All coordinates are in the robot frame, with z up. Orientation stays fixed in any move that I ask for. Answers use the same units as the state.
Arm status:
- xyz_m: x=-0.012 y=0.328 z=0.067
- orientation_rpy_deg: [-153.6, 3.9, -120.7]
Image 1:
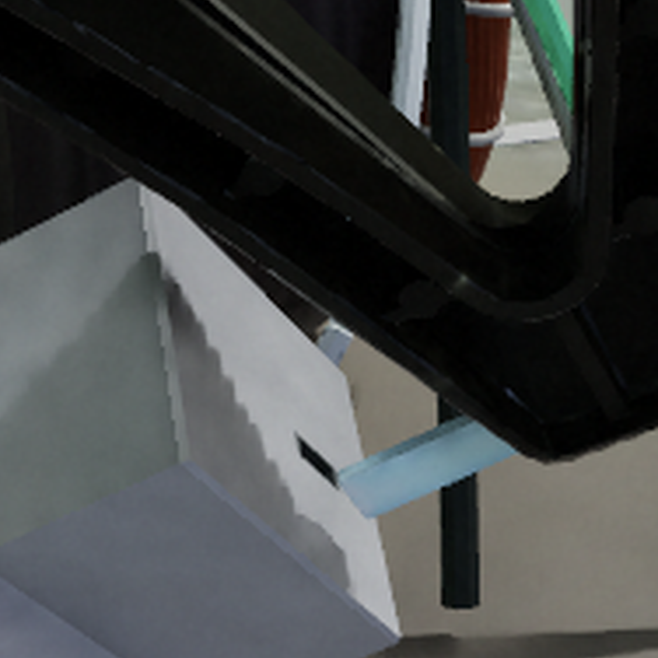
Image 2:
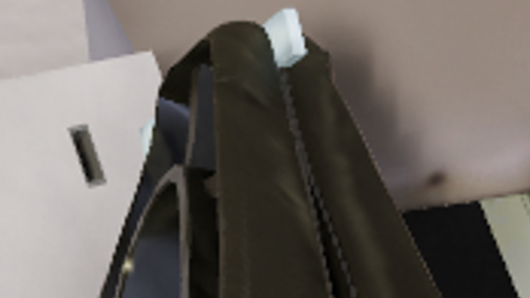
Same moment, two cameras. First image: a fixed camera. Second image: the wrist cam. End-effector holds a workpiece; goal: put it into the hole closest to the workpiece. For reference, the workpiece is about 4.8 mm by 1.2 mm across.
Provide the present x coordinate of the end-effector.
-0.012
